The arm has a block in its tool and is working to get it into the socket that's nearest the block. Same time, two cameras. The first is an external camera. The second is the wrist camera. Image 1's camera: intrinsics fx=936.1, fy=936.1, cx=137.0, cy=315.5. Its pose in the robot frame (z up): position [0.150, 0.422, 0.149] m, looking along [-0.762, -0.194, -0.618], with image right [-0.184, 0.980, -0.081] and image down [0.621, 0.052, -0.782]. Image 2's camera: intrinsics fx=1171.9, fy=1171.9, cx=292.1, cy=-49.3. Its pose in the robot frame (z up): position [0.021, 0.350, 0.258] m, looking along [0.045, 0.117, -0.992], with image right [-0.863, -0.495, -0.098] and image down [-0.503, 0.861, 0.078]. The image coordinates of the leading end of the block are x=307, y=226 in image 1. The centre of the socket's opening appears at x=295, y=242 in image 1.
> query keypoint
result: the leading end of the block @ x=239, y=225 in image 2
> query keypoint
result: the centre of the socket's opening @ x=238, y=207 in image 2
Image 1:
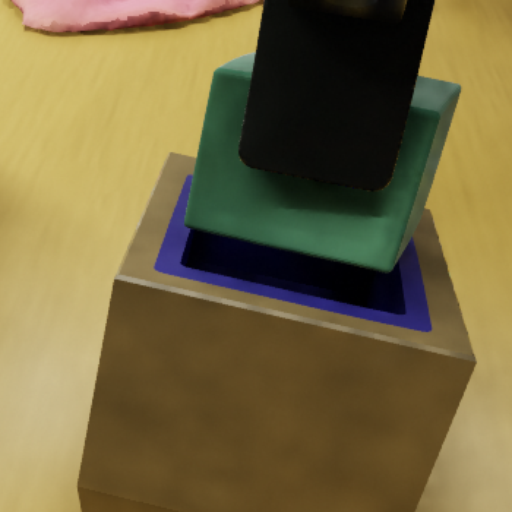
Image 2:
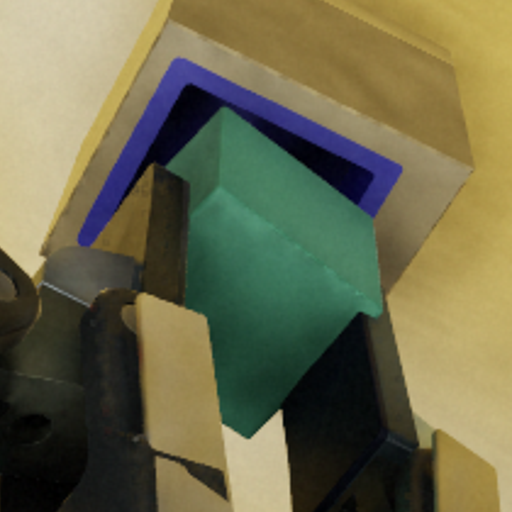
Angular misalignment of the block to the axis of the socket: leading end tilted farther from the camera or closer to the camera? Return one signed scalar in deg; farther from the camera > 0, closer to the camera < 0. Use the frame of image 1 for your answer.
-3.7

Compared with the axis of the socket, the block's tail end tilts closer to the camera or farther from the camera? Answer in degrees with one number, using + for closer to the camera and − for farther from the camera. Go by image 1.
-3.7

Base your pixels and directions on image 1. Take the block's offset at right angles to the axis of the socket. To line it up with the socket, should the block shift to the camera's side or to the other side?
the camera's side

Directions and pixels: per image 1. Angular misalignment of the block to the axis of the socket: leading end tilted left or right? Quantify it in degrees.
right, 2.7°

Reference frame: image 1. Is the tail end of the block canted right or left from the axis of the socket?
left

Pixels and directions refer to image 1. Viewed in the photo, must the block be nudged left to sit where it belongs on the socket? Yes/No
Yes

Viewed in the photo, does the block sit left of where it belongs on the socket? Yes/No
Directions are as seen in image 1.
No

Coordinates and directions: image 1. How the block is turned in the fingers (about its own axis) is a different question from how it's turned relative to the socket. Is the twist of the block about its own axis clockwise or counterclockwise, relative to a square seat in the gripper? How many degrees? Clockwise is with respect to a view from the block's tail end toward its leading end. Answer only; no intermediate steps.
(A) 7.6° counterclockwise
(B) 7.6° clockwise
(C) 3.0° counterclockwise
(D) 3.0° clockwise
B

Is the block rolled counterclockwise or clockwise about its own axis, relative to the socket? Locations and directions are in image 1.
clockwise

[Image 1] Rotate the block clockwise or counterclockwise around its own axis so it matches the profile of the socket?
counterclockwise
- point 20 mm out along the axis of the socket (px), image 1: x=327, y=130
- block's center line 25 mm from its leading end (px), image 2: x=239, y=318
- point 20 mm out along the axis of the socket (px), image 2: x=228, y=277
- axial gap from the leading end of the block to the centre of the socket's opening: 3.0 mm
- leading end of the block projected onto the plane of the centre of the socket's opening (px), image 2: x=240, y=215
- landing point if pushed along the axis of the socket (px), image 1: x=303, y=241

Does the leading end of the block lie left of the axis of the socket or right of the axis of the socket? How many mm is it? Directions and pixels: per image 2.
right, 0.6 mm
